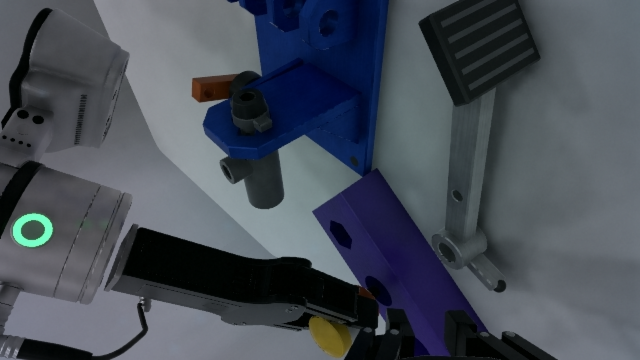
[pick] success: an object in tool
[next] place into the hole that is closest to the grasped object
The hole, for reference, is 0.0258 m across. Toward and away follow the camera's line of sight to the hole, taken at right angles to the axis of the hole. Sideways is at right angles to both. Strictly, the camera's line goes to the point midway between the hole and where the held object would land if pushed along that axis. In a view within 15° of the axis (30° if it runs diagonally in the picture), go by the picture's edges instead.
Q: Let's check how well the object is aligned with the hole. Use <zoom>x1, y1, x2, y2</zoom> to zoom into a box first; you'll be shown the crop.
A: <zoom>290, 210, 440, 360</zoom>
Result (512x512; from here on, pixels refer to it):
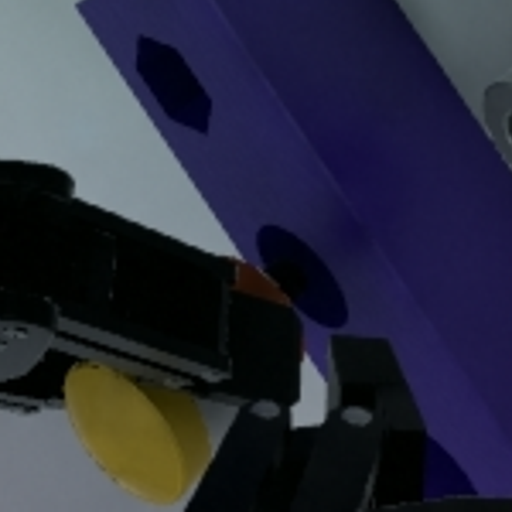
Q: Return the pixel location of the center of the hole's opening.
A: (301, 276)
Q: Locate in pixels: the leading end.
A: (290, 275)
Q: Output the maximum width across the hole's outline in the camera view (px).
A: 129
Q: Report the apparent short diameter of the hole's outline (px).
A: 51
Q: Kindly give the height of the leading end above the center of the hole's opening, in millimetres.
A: 6
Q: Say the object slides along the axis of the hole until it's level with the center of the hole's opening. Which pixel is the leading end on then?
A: (311, 257)
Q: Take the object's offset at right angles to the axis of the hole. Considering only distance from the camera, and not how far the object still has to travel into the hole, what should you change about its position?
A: Move it farther from the camera
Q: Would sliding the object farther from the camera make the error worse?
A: No
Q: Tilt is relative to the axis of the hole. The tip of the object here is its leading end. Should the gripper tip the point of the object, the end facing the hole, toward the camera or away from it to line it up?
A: Toward the camera
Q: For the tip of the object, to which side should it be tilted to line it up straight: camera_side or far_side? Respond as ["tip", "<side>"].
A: ["tip", "camera_side"]
